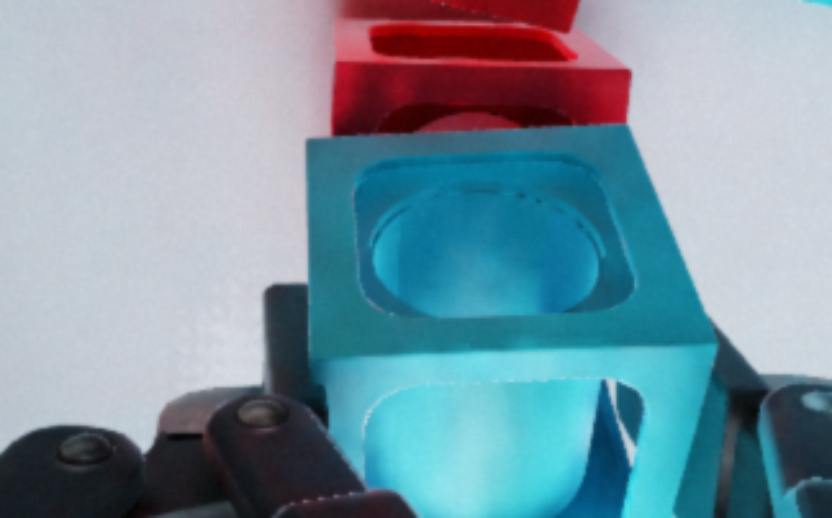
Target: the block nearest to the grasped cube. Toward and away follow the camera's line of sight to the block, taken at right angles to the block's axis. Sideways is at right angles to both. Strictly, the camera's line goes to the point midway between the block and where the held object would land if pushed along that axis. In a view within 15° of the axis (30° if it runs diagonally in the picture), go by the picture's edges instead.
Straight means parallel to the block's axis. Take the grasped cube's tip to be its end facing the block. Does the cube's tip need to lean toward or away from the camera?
It needs to lean away from the camera.

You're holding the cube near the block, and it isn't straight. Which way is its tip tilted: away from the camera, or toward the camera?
toward

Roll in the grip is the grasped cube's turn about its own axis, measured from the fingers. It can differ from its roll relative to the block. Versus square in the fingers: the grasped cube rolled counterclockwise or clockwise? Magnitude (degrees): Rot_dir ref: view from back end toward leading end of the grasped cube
counterclockwise, 2 degrees

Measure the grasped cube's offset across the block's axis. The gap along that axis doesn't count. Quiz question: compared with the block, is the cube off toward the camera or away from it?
Away from it

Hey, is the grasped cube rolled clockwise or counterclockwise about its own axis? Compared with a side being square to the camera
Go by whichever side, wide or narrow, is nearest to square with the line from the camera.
clockwise

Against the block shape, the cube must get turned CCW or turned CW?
CW

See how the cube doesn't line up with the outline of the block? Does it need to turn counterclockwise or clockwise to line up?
clockwise
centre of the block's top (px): (474, 206)
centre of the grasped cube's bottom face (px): (456, 254)
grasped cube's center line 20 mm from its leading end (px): (478, 345)
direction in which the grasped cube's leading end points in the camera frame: [0.00, -0.60, 0.80]
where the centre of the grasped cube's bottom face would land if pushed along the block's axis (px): (450, 231)
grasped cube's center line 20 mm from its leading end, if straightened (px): (471, 303)
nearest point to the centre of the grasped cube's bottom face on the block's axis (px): (482, 228)
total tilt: 20 degrees
